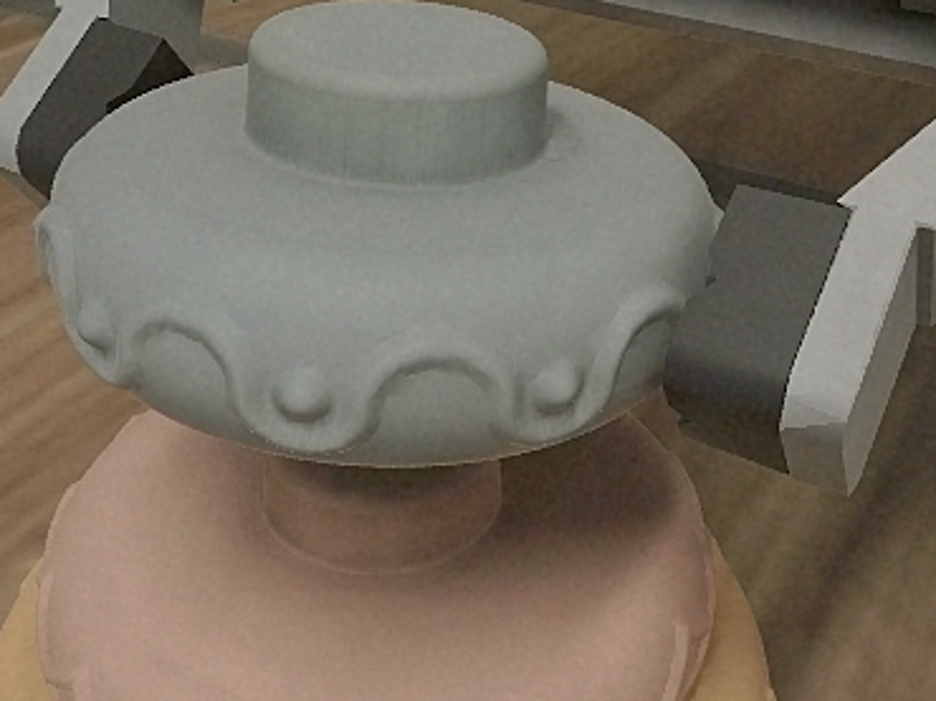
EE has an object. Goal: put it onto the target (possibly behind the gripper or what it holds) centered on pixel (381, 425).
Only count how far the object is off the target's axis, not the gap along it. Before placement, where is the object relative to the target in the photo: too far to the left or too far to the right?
It's too far to the right.
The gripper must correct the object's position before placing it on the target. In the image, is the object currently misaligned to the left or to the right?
To the right
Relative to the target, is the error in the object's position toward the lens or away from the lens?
Toward the lens
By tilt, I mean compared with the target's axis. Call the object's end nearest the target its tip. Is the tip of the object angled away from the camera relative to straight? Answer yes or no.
no
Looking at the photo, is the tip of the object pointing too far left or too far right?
It's pointing too far left.
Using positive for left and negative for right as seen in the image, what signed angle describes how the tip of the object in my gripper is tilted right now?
3°
